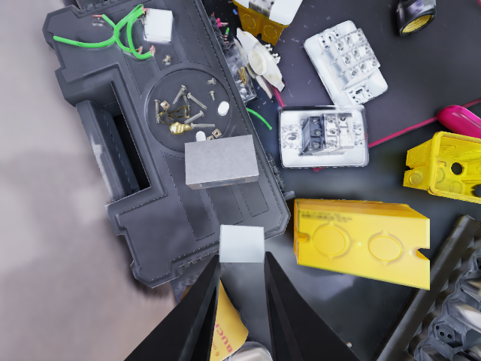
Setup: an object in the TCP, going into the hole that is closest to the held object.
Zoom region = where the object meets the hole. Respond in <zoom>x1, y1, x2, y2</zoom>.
<zoom>160, 150, 300, 290</zoom>
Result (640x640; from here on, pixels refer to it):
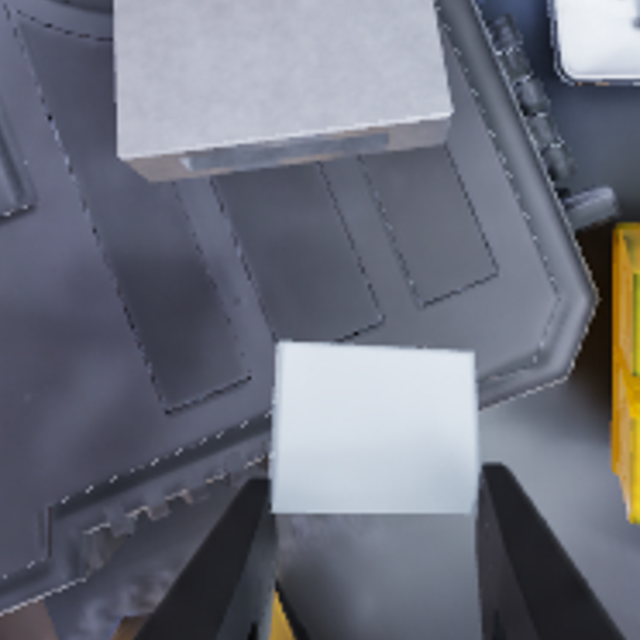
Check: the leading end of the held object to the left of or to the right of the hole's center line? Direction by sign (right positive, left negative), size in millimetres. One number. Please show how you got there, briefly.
Leading end at (377, 348), hole at (287, 152)
Gap along the axis ≈ 30.7 mm
Pushed straight in, it lands at (350, 139)
Its miss has a component of 63.9 px right
Scale that way ≈ 6.59 px/mm
Offset = 63.9 / 6.59 = 9.7 mm
So: +9.7
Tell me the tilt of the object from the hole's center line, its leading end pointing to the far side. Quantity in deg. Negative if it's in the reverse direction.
+9
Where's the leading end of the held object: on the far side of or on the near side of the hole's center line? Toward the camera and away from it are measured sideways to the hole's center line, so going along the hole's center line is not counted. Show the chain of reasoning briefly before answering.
Leading end at (377, 348), hole at (287, 152)
Gap along the axis ≈ 30.7 mm
Pushed straight in, it lands at (350, 139)
Its miss has a component of 5.4 px to the near side
Scale that way ≈ 1.98 px/mm
Offset = 5.4 / 1.98 = 2.7 mm
So: near side
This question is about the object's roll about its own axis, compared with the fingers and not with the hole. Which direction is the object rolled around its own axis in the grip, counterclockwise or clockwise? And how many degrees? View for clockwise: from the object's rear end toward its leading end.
clockwise, 15°
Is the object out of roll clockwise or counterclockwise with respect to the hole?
clockwise
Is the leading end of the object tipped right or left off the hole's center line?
right
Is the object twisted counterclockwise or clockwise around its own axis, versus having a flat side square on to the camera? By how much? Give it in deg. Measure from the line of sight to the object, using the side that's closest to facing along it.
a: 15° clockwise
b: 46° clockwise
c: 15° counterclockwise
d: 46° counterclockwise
a
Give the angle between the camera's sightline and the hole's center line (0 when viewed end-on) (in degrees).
73°
